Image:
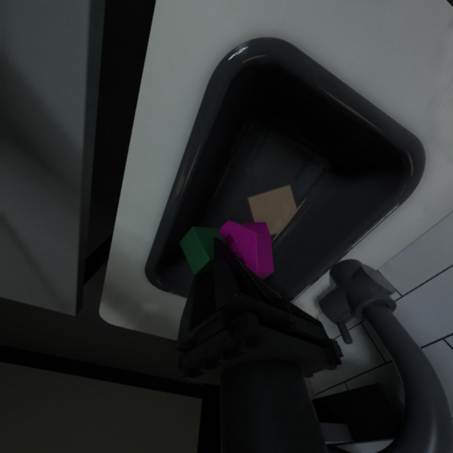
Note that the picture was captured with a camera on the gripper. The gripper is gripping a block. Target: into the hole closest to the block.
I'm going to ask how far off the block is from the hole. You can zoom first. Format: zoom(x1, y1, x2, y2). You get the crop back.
zoom(180, 210, 280, 310)
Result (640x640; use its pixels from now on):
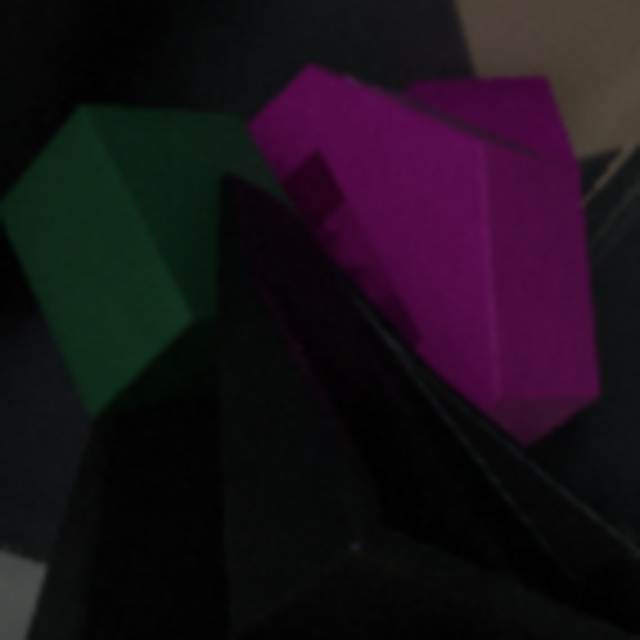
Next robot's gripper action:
Tilt the block's tail end 7° toward the top of the picture, pivoting on its leading end. Move the block 5.1 mm toward the bottom of the picture and 10.7 mm to the near side. Then guide it straight in.
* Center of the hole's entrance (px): x=314, y=284
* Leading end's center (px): x=245, y=247
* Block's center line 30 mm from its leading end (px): x=116, y=256
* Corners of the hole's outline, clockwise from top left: x=221, y=237, x=318, y=147, x=422, y=339, x=309, y=428
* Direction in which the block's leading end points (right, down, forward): [0.62, 0.05, 0.78]
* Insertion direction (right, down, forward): [0.62, 0.18, 0.76]
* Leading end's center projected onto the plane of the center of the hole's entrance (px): x=270, y=250
